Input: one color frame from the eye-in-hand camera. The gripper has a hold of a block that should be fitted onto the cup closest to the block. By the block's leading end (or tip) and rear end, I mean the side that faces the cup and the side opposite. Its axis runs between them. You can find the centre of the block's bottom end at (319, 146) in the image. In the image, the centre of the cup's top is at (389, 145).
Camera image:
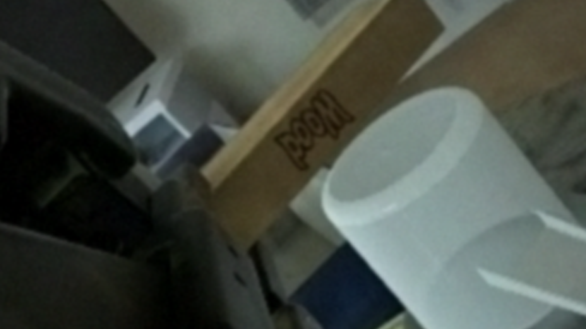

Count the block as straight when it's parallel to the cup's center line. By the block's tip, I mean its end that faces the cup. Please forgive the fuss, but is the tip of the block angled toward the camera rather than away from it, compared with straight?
Yes
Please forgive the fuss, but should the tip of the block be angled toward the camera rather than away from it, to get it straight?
No
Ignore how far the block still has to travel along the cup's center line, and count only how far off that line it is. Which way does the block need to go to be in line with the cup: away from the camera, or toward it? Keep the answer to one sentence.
It needs to go away from the camera.
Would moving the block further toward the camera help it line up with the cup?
No
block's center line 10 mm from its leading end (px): (292, 115)
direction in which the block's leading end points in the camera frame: [0.68, 0.68, 0.28]
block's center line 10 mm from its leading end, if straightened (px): (292, 116)
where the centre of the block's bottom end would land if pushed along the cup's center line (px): (351, 182)
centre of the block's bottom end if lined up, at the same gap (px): (358, 108)
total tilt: 4.4°
